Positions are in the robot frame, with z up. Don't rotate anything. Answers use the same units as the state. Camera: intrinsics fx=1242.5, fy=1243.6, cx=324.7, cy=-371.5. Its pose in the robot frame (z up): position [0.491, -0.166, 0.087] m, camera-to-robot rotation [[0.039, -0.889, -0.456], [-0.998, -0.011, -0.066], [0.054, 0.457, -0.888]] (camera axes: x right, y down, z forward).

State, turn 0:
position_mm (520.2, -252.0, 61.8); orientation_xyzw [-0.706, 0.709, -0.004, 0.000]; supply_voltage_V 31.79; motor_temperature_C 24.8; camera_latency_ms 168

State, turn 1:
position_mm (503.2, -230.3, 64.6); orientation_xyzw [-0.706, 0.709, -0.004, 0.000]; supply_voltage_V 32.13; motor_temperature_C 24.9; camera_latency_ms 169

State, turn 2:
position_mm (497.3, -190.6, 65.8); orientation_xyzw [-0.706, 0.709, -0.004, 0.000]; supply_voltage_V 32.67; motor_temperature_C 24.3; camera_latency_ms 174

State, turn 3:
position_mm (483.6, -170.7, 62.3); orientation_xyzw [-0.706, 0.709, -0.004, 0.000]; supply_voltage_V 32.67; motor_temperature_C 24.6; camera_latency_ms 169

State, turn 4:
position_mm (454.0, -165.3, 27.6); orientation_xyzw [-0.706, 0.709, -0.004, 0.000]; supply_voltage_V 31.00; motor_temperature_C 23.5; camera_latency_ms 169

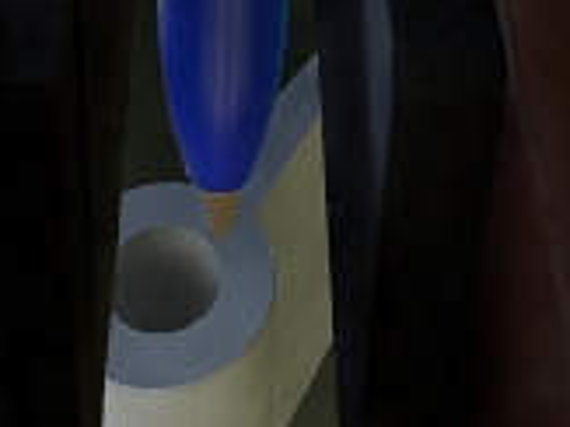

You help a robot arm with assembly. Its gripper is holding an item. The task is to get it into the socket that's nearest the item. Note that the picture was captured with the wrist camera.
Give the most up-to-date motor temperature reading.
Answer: 23.5 C
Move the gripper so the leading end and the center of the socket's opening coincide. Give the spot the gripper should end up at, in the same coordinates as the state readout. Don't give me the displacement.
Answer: (447.8, -161.1, 26.0)
